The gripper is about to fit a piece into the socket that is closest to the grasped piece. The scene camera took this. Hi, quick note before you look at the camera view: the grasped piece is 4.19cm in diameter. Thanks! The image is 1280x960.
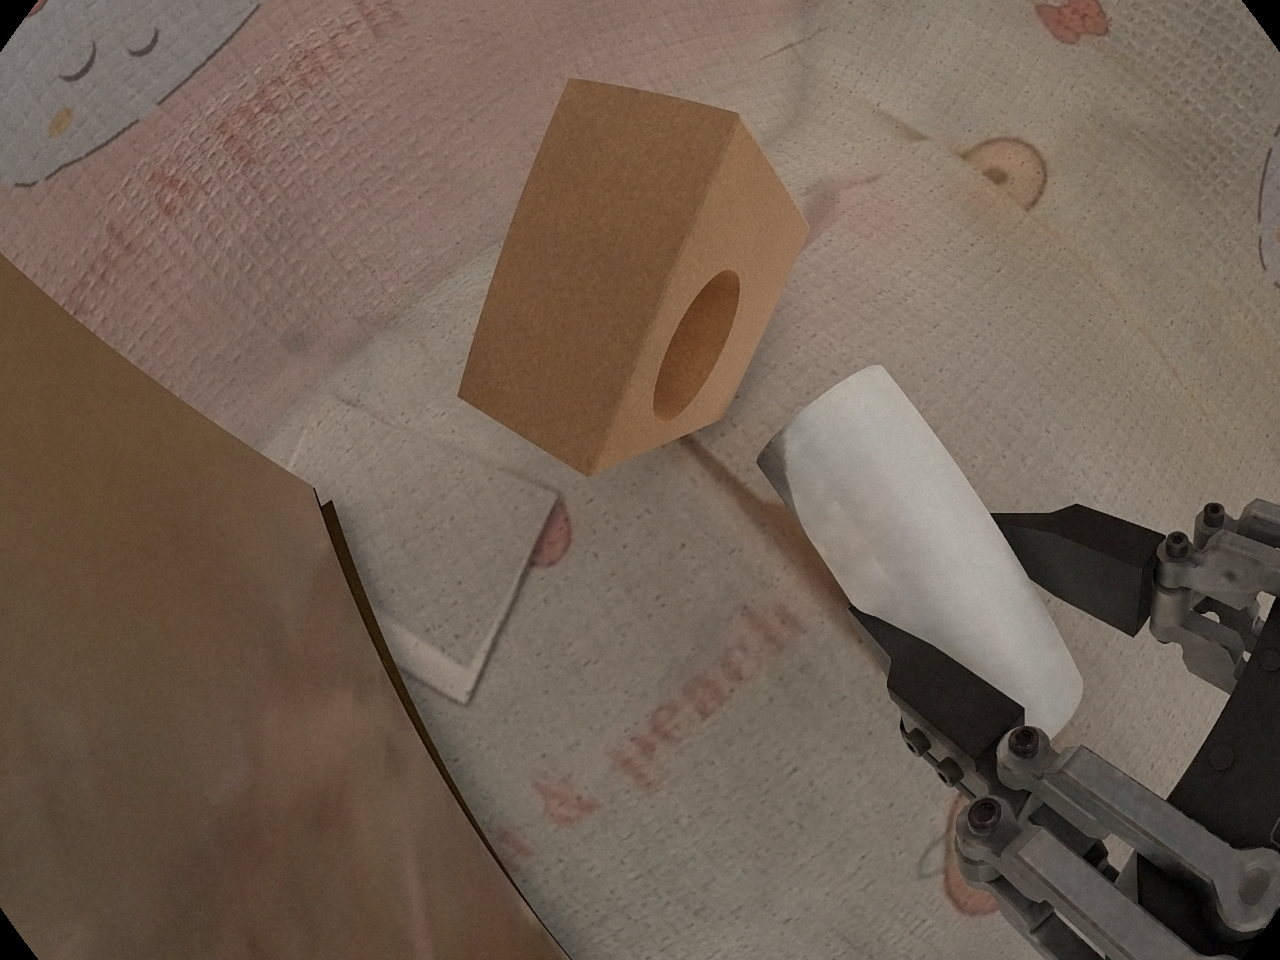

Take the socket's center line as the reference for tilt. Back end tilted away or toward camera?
toward

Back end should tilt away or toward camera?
away

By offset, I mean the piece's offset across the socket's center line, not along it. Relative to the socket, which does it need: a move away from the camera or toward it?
toward

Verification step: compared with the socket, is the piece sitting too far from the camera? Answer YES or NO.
YES

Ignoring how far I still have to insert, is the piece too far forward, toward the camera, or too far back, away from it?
It's too far back.

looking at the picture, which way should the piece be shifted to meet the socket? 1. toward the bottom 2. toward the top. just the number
2

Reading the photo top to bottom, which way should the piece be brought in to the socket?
Toward the top

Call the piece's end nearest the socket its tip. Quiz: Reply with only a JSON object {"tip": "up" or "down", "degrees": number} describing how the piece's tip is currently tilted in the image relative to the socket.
{"tip": "up", "degrees": 24}

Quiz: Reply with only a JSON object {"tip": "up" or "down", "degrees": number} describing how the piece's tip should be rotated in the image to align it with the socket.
{"tip": "down", "degrees": 24}

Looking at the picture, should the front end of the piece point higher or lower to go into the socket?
lower
